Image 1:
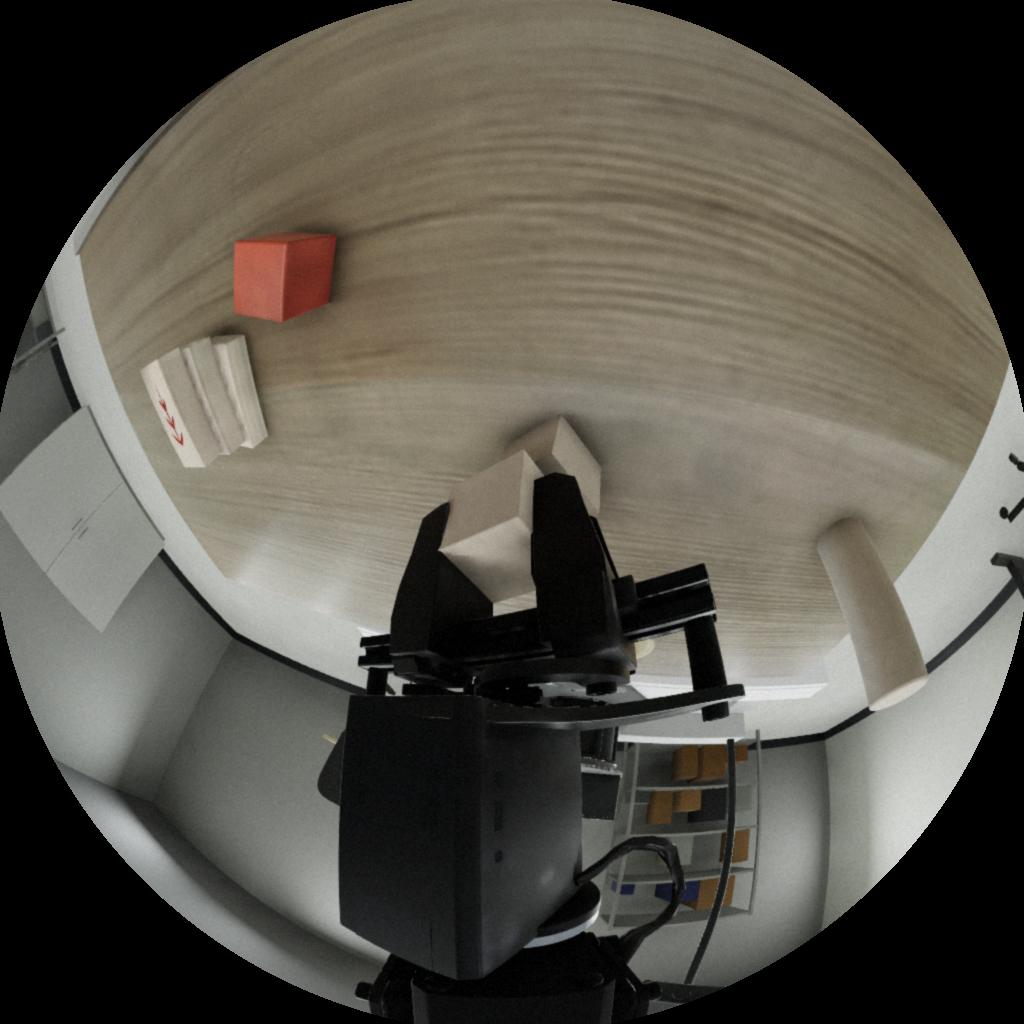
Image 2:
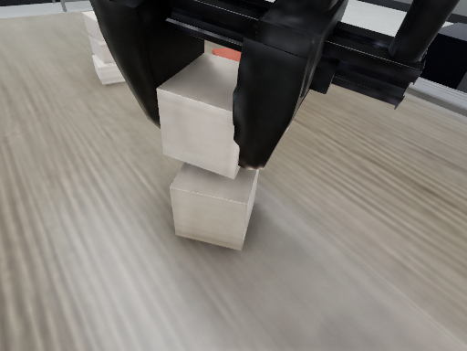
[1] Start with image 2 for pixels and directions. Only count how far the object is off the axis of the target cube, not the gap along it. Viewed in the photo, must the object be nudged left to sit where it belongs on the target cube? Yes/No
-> No
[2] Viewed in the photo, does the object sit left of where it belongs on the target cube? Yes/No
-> Yes
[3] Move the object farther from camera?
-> No
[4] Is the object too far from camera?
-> Yes
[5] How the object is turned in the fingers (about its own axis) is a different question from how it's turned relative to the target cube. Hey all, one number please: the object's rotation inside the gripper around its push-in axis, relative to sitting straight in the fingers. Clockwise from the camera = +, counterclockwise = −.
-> -6°
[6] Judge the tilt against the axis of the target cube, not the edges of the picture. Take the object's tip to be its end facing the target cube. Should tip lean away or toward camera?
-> toward
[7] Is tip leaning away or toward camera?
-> away
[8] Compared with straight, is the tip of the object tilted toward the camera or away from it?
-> The tip is tilted 7° away from the camera.
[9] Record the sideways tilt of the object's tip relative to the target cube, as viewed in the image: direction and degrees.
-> Left, 3°
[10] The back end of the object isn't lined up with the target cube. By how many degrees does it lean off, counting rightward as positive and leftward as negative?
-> +3°
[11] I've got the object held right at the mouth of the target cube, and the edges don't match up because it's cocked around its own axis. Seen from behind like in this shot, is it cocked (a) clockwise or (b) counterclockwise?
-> a
